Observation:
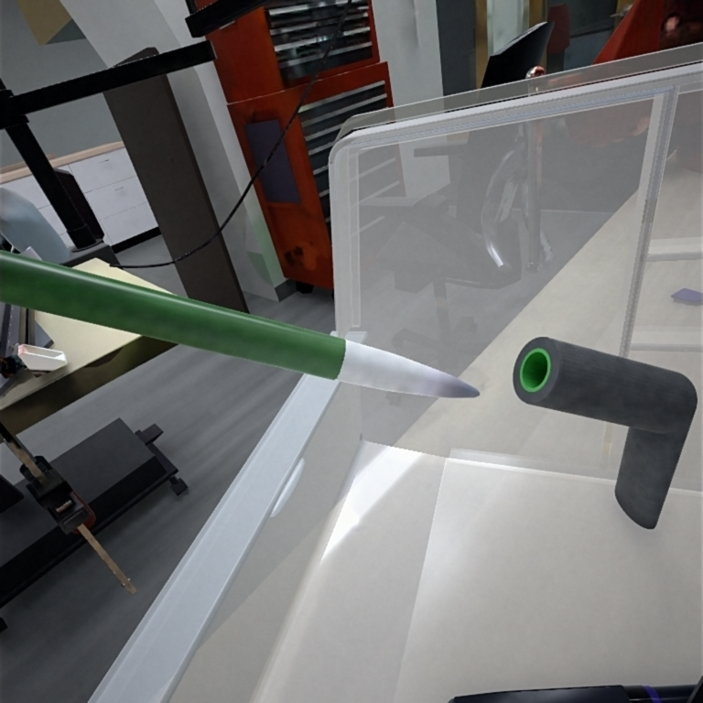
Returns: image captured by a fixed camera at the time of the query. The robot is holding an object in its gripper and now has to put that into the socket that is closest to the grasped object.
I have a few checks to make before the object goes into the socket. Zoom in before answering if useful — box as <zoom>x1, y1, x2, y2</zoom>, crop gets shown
<zoom>340, 270, 670, 600</zoom>
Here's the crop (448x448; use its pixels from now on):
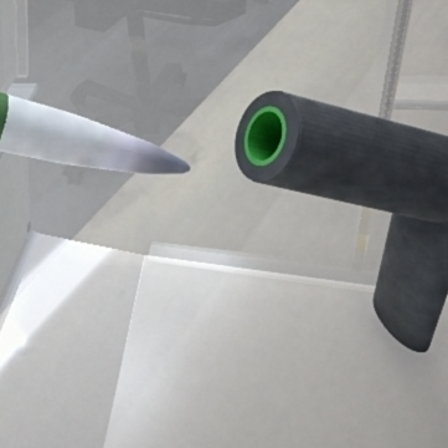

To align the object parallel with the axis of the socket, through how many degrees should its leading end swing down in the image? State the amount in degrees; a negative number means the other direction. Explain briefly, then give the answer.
Leading end at (189, 168)
30 mm back along its center line: (11, 124)
If it were straight, that would be at (10, 129)
The difference has a component of 4.3 px up in the image
At about 6.75 px/mm, that's 4.3 / 6.75 = 0.6 mm
Its tail end leans asin(0.6 / 30) = 1° that way, so its leading end points down in the image
Answer: -1

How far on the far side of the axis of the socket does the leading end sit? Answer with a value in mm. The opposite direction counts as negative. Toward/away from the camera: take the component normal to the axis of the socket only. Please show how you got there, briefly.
Leading end at (189, 168), socket at (264, 135)
Gap along the axis ≈ 16.6 mm
Pushed straight in, it lands at (277, 188)
Its miss has a component of 24.8 px closer to the camera
Scale that way ≈ 3.91 px/mm
Offset = 24.8 / 3.91 = 6.3 mm
Answer: -6.3

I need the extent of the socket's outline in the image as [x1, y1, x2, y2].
[247, 111, 282, 160]

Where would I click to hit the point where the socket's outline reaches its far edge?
(248, 133)

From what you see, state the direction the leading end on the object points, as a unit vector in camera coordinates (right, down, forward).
[0.95, 0.24, 0.21]

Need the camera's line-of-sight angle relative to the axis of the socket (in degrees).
53 degrees

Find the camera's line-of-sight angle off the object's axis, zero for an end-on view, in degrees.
60 degrees

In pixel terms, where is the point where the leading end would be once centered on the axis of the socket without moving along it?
(181, 115)

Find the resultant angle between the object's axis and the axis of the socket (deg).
1 degree
